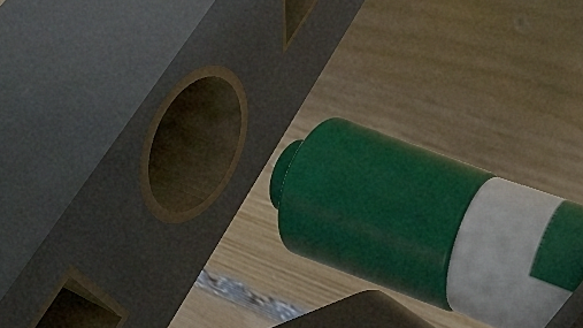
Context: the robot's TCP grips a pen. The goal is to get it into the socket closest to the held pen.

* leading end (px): (289, 174)
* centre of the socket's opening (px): (198, 144)
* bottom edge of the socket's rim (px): (171, 211)
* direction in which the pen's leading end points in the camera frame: [-0.85, -0.23, 0.47]
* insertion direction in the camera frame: [-0.86, -0.23, 0.46]
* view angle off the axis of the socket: 55°
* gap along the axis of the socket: 1.77 cm
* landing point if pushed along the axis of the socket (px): (189, 137)
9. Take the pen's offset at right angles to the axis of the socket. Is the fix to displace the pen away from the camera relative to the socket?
Yes
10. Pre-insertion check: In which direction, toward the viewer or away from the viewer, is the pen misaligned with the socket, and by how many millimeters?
Toward the viewer, 2.6 mm
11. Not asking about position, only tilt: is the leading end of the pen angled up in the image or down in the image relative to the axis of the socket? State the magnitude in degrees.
0°
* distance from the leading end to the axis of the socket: 0.26 cm
